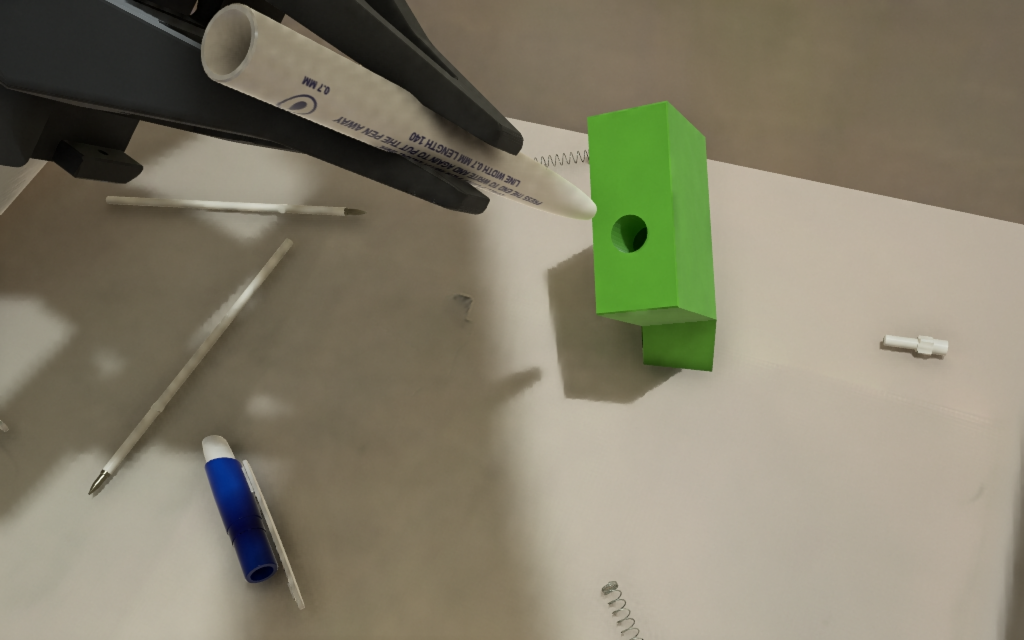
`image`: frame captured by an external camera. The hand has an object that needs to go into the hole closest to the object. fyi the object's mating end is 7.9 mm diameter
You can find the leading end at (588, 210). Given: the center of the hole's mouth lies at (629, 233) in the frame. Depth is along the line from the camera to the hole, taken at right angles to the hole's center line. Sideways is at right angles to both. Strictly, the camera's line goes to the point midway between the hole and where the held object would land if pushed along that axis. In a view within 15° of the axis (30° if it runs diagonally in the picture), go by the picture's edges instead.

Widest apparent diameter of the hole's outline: 39 px
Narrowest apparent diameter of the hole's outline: 35 px
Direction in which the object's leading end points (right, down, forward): [0.51, 0.10, 0.86]
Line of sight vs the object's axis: 29°
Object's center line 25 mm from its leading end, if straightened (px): (540, 186)
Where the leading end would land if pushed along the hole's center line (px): (624, 228)
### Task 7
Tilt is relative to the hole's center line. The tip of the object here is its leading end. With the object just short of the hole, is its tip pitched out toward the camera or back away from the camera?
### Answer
Out toward the camera
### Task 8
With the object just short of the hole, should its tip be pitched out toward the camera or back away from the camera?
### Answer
Back away from the camera
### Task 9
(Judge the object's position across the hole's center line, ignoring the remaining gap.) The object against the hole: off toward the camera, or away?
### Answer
away
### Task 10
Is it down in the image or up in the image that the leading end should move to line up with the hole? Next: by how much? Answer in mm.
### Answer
Down, 1 mm
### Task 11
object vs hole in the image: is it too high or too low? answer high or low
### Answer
high
